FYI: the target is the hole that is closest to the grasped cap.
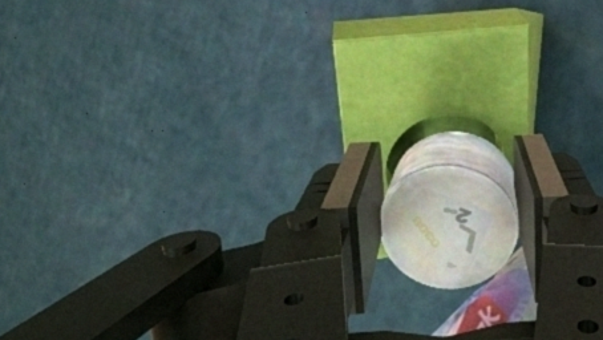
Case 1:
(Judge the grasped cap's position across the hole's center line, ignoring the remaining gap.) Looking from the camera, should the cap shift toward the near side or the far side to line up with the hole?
Far side

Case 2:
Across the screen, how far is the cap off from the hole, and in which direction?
0.8 mm to the right

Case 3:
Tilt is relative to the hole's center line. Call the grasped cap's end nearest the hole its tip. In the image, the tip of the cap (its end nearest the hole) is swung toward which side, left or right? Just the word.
right

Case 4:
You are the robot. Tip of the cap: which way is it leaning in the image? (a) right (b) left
a

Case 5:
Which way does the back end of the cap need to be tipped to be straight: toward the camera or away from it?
The back end needs to be tipped away from the camera.
